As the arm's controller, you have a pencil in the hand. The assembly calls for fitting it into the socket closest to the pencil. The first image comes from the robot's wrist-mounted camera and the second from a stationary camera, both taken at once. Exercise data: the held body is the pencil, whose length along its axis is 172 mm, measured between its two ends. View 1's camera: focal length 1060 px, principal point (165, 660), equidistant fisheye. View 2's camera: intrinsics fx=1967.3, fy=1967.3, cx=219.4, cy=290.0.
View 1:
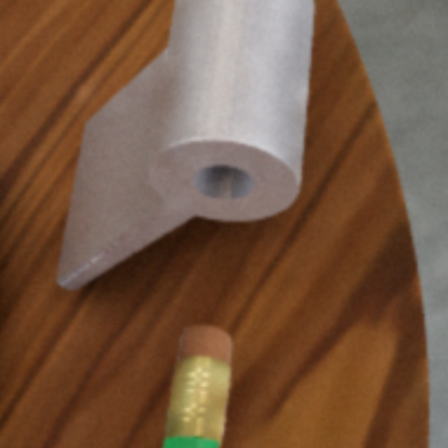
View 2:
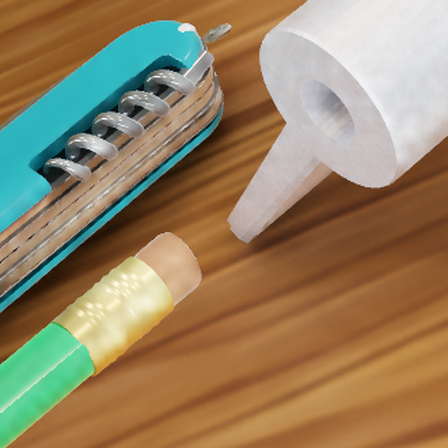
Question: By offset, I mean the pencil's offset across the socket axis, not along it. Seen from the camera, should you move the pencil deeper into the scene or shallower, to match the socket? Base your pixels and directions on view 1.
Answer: Shallower
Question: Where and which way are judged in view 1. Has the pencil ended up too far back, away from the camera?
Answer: Yes
